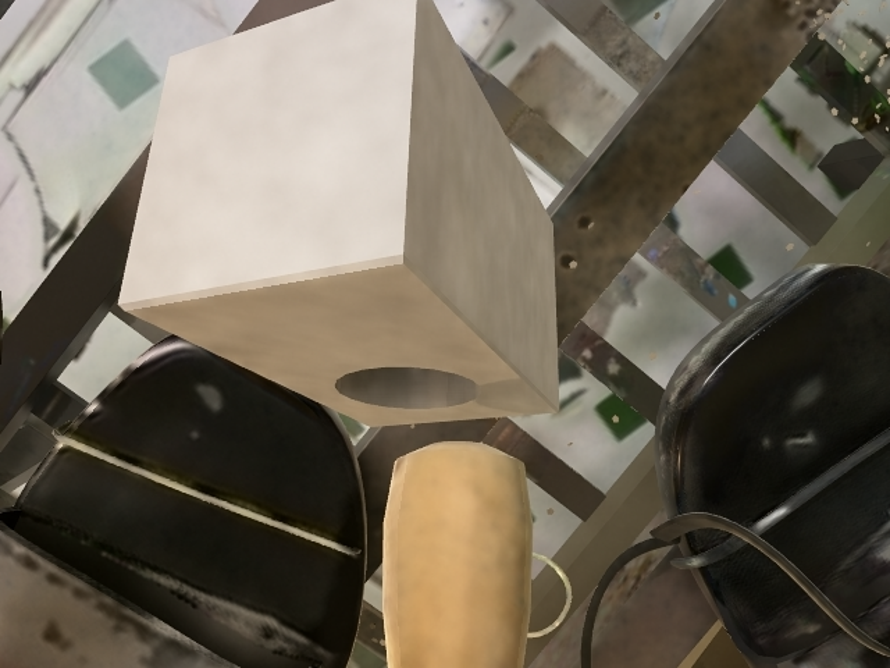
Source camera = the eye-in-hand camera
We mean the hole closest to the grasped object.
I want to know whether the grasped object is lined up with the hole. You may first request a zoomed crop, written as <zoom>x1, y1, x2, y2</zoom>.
<zoom>260, 238, 690, 668</zoom>
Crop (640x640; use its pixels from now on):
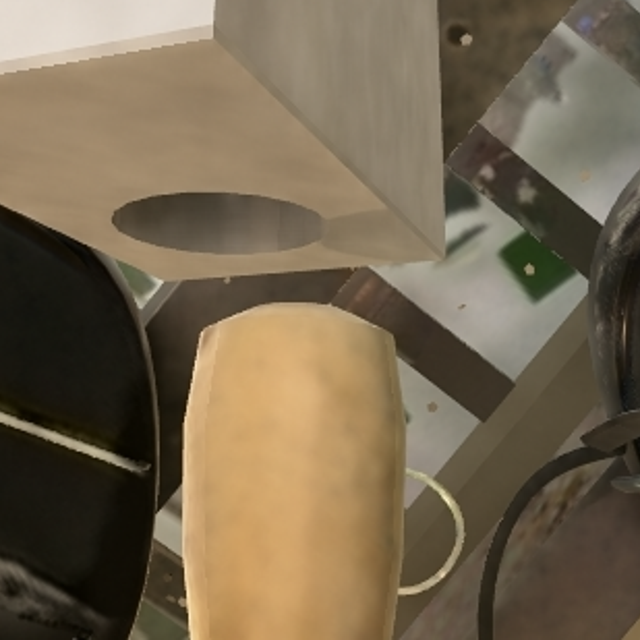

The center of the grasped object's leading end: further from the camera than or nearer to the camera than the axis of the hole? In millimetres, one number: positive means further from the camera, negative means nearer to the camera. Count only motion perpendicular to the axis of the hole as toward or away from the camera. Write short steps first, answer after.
Leading end at (297, 312), hole at (220, 226)
Gap along the axis ≈ 10.0 mm
Pushed straight in, it lands at (299, 220)
Its miss has a component of 7.9 px nearer to the camera
Scale that way ≈ 2.61 px/mm
Offset = 7.9 / 2.61 = 3.0 mm
Final answer: -3.0

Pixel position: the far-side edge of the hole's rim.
(223, 254)

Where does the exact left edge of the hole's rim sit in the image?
(111, 222)

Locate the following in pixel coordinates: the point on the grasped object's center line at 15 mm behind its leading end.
(294, 462)

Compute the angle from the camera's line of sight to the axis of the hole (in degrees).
74 degrees

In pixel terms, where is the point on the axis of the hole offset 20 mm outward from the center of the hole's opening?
(212, 411)

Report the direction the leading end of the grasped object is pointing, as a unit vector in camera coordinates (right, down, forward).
[0.03, -0.93, 0.36]

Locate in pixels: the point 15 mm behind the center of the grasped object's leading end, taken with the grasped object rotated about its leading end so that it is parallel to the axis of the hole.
(295, 462)

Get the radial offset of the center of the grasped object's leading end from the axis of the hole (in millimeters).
9.1 mm
